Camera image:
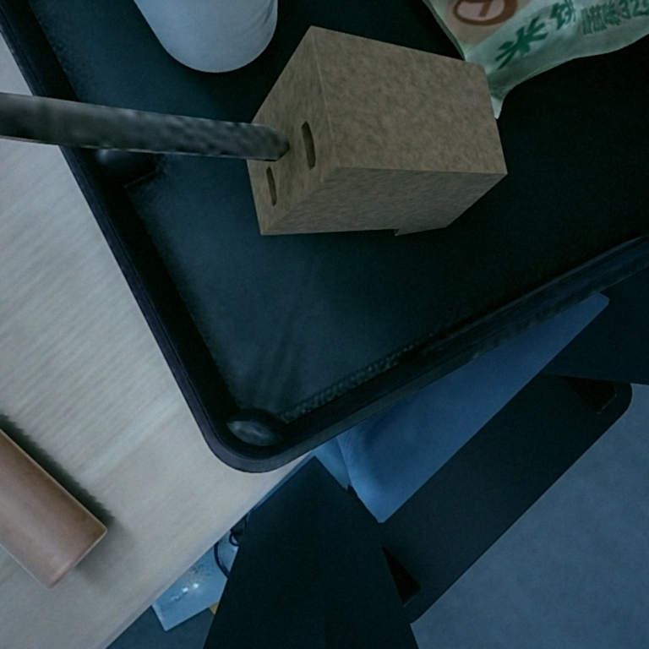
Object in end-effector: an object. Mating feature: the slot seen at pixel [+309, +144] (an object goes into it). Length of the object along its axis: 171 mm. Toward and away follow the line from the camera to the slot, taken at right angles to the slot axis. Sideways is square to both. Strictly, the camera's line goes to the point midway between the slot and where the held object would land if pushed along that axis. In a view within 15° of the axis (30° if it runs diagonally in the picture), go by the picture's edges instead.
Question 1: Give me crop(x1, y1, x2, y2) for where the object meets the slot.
crop(170, 70, 360, 260)
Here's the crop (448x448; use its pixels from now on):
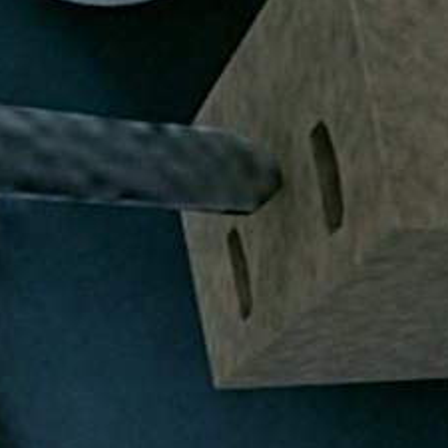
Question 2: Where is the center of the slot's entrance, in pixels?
(328, 175)
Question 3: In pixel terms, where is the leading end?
(277, 174)
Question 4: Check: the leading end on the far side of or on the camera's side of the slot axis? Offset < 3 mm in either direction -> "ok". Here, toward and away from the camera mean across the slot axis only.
far side
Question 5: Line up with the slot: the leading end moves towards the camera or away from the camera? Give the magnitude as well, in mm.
10.1 mm towards
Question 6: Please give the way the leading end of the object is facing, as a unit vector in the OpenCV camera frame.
[0.82, -0.15, 0.56]
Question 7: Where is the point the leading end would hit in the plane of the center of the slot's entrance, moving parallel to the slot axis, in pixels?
(286, 175)
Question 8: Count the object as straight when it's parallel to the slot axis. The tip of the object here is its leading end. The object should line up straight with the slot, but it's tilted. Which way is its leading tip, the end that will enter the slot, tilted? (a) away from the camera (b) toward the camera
a
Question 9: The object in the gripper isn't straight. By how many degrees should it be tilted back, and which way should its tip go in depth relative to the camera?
4°, tip toward the camera
